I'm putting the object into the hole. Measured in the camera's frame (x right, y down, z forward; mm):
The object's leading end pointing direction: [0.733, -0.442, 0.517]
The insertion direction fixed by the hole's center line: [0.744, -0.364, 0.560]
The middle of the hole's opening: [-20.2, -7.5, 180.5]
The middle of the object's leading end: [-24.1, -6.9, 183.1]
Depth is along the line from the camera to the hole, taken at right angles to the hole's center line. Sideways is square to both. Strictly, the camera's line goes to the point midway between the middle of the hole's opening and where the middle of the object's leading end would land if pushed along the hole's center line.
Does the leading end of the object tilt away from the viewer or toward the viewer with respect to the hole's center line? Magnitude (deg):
2° toward
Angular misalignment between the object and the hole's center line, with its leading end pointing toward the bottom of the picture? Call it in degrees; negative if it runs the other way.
-5
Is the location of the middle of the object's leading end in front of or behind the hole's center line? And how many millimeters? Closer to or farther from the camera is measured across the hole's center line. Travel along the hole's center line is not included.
4.3 mm behind
